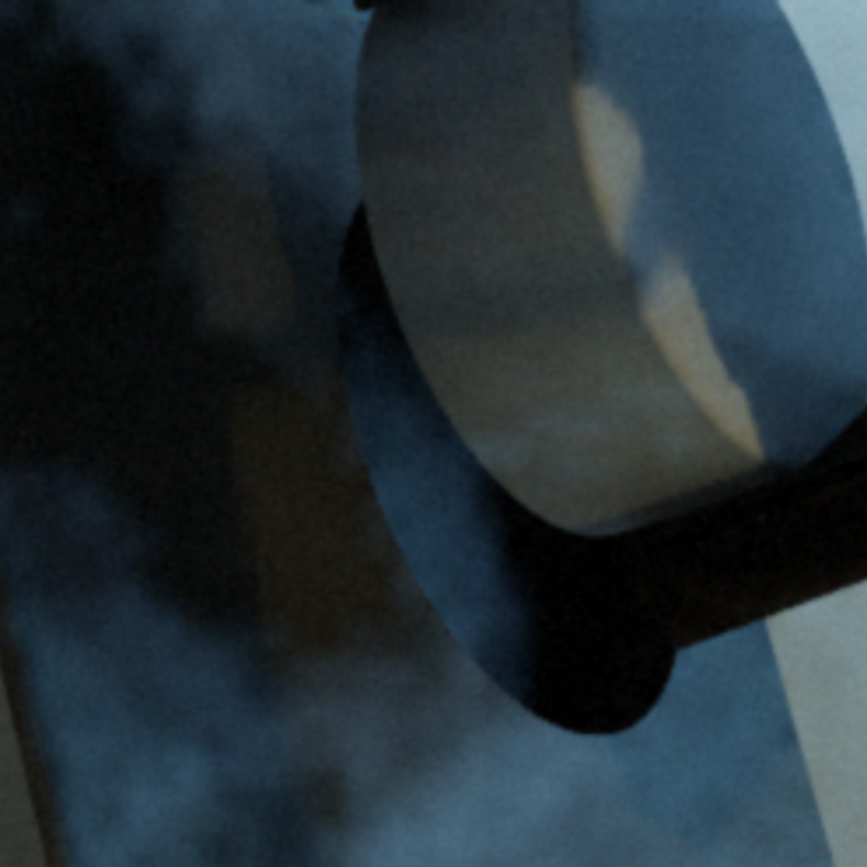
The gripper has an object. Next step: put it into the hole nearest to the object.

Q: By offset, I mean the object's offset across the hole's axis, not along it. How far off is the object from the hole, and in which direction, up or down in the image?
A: 12 mm up
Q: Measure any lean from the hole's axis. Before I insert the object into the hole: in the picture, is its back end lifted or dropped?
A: Dropped
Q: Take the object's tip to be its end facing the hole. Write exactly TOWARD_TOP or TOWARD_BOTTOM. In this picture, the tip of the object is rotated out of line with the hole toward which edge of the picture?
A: TOWARD_TOP
